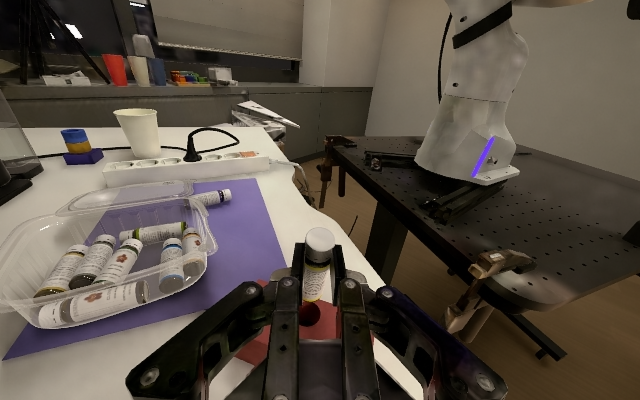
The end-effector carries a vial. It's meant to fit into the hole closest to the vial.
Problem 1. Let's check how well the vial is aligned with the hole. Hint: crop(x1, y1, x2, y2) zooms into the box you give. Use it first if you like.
crop(210, 200, 380, 370)
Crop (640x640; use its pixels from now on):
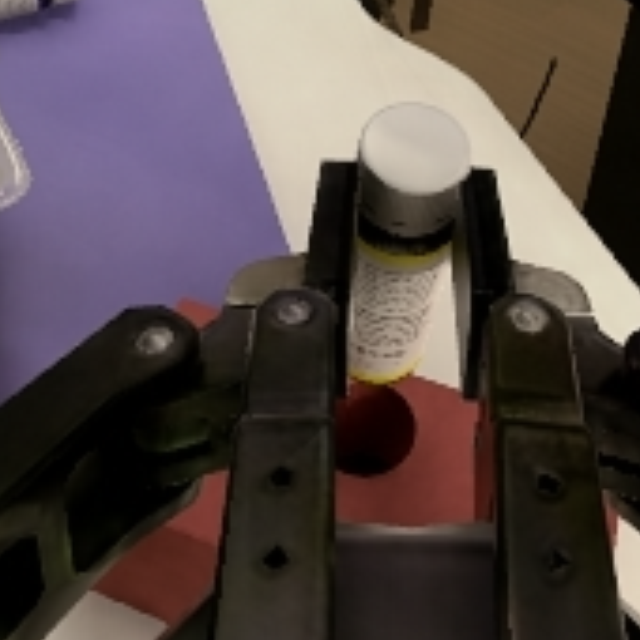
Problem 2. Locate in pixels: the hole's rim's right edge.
[417, 430]
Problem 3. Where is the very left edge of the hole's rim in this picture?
[312, 421]
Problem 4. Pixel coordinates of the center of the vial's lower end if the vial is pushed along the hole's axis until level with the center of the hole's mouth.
[371, 392]
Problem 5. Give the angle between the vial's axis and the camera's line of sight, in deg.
26°
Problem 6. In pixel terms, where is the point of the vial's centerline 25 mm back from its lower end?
[386, 289]
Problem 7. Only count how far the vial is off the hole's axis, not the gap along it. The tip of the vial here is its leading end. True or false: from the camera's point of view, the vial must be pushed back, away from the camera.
False
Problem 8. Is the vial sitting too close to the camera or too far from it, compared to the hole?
Too far
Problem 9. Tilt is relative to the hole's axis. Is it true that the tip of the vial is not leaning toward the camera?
Yes
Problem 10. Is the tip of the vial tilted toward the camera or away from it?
away
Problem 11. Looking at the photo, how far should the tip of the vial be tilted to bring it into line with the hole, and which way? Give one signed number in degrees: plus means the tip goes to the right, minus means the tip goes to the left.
3°
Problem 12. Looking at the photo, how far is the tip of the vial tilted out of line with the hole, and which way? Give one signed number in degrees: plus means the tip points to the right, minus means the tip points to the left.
-3°
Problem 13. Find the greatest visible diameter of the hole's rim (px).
104 px
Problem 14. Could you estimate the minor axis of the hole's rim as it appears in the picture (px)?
95 px
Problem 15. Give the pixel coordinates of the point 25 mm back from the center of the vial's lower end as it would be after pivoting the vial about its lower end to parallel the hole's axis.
[382, 265]
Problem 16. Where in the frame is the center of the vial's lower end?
[375, 339]
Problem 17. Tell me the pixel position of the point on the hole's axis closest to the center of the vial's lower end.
[369, 372]
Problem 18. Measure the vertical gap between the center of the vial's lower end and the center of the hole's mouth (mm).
19.9 mm
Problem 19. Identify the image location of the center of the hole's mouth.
[364, 426]
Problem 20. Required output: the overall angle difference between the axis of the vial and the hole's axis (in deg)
15°
